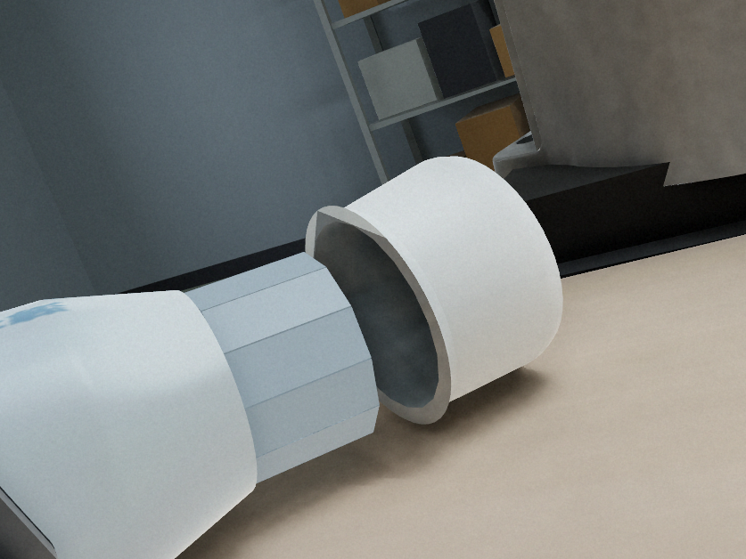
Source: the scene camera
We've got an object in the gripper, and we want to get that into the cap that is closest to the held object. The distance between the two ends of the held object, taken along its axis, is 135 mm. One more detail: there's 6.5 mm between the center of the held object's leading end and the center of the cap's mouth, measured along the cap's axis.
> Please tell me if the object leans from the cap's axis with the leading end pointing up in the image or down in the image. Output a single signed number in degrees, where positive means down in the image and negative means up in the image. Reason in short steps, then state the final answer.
Leading end at (331, 344)
50 mm back along its center line: (31, 457)
If it were straight, that would be at (48, 497)
The difference has a component of 43.6 px up in the image
At about 6.85 px/mm, that's 43.6 / 6.85 = 6.4 mm
Its rear end leans asin(6.4 / 50) = 7° that way, so its leading end points down in the image
=> 7

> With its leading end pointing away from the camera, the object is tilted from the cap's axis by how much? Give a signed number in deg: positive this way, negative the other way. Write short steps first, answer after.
If it were straight, the object would be seen about 68° from end-on
It's seen about 71° from end-on
Its rear end leans 71 - 68 = 3° farther from the camera, so its leading end points closer to the camera
=> -3

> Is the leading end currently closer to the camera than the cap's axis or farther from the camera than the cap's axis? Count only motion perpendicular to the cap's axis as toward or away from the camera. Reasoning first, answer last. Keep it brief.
Leading end at (331, 344), cap at (372, 316)
Gap along the axis ≈ 6.5 mm
Pushed straight in, it lands at (362, 327)
Its miss has a component of 13.9 px farther from the camera
Scale that way ≈ 2.45 px/mm
Offset = 13.9 / 2.45 = 5.7 mm
=> farther

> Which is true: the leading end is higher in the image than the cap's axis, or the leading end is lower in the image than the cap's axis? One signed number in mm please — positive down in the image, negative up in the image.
0.8

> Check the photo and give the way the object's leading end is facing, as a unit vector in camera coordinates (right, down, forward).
[0.87, -0.29, 0.39]
